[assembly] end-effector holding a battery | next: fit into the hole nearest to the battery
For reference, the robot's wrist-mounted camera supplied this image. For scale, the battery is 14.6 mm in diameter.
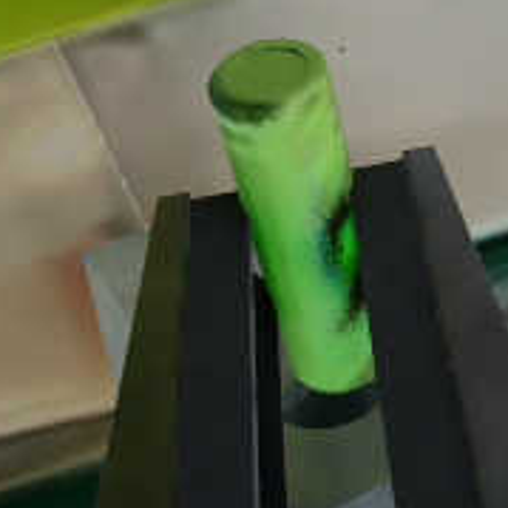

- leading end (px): x=340, y=353
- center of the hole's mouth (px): x=329, y=397
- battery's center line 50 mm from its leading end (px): x=269, y=85
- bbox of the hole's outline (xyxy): [276, 368, 382, 429]
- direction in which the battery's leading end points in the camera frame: [0.19, 0.79, 0.58]
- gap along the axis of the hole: 4.0 mm
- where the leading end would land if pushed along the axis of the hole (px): x=344, y=377
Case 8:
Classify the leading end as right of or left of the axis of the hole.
right
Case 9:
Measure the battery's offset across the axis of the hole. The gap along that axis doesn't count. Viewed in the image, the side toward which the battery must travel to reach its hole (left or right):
Left
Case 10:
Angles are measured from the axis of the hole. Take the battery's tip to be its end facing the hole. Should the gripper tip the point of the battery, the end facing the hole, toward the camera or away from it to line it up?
Toward the camera
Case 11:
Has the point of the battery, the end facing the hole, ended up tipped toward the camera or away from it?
Away from it
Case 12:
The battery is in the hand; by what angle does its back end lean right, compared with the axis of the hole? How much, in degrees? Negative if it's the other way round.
-2
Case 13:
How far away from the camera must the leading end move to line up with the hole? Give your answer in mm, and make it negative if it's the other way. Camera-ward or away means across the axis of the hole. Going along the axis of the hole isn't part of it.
-4.2
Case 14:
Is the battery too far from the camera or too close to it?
Too far from the camera, by 4.2 mm.
